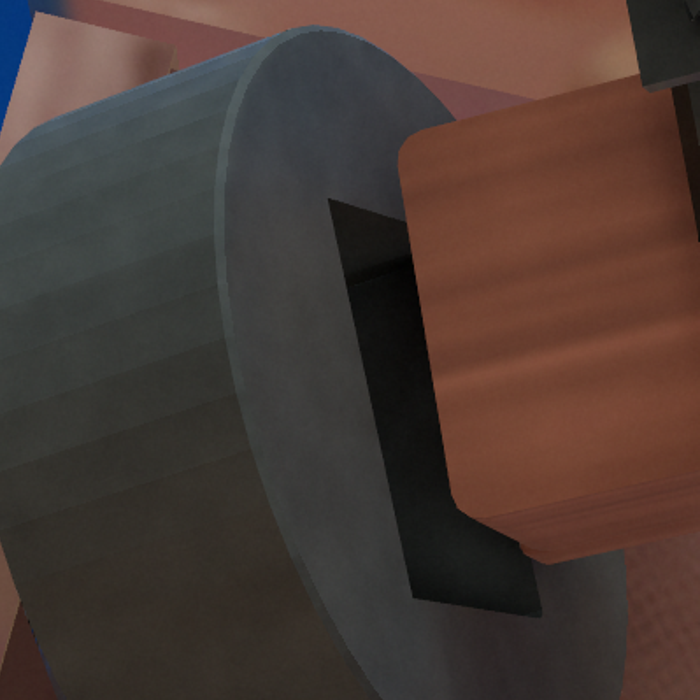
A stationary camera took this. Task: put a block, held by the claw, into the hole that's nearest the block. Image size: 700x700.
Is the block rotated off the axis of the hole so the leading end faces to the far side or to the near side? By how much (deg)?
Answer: Near side, 8°
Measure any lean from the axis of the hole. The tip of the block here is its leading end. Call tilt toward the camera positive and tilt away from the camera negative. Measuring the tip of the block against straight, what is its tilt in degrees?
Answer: +8°
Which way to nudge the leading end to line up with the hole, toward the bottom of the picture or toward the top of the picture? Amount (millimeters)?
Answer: Down, 4.4 mm
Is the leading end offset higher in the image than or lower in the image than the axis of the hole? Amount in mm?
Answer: Higher, 4.4 mm
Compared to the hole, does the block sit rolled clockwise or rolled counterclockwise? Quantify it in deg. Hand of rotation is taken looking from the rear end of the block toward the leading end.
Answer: Clockwise, 2°
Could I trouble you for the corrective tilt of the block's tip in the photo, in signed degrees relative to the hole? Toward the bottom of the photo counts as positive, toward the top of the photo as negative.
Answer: +5°
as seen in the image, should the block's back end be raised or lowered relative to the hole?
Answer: it should be raised.
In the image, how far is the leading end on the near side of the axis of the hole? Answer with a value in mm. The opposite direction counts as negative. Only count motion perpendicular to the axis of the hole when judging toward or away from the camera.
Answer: -0.8
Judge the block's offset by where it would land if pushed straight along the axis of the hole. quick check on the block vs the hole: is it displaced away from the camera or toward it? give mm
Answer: away from the camera, 0.8 mm
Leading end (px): (468, 355)
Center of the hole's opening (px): (437, 411)
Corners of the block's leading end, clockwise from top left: (392, 137), (480, 200), (542, 568), (456, 524)
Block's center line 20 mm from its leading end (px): (657, 310)
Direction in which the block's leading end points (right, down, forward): [-0.91, 0.23, 0.35]
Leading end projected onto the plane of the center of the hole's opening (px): (427, 369)
